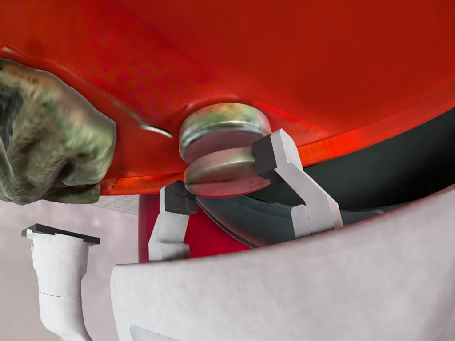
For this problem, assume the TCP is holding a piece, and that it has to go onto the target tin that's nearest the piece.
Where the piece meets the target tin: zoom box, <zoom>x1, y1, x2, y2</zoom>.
<zoom>130, 50, 310, 230</zoom>
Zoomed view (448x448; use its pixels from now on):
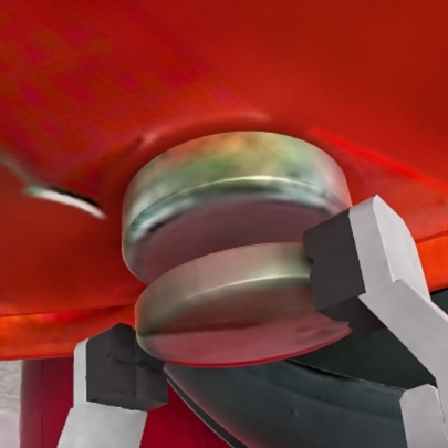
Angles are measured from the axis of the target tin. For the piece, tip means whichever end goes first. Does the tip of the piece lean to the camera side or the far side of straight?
It leans to the camera side, by 3°.
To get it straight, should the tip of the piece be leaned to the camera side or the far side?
Lean it 3° to the far side.
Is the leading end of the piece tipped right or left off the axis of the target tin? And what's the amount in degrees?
left, 3°
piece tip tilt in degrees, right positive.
-3
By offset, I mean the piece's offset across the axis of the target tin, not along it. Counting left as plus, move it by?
1 mm
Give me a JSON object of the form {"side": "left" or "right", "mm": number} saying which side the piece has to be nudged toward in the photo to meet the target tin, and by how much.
{"side": "left", "mm": 1}
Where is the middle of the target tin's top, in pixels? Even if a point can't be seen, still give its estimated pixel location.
(241, 253)
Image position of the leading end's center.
(252, 298)
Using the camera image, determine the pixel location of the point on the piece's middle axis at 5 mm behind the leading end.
(255, 318)
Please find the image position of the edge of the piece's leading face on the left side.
(137, 316)
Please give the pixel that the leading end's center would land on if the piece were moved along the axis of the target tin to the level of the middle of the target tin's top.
(247, 253)
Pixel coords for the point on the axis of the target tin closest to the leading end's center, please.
(246, 299)
